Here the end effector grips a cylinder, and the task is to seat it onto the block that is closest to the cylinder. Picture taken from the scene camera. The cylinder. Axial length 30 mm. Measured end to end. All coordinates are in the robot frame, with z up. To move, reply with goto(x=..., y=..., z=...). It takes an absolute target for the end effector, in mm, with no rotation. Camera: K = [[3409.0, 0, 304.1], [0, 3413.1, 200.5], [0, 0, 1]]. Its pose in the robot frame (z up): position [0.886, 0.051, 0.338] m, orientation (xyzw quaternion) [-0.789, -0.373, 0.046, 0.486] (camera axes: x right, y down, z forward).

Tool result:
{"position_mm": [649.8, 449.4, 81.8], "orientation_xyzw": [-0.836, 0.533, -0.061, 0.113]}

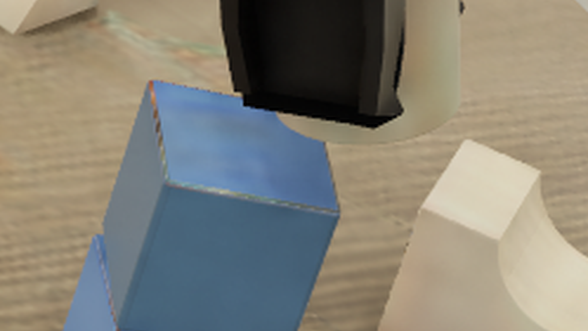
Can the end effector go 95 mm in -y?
goto(x=649.8, y=354.4, z=81.8)

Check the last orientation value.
[-0.836, 0.533, -0.061, 0.113]

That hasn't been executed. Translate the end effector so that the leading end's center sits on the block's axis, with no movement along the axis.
goto(x=635.3, y=442.1, z=81.8)
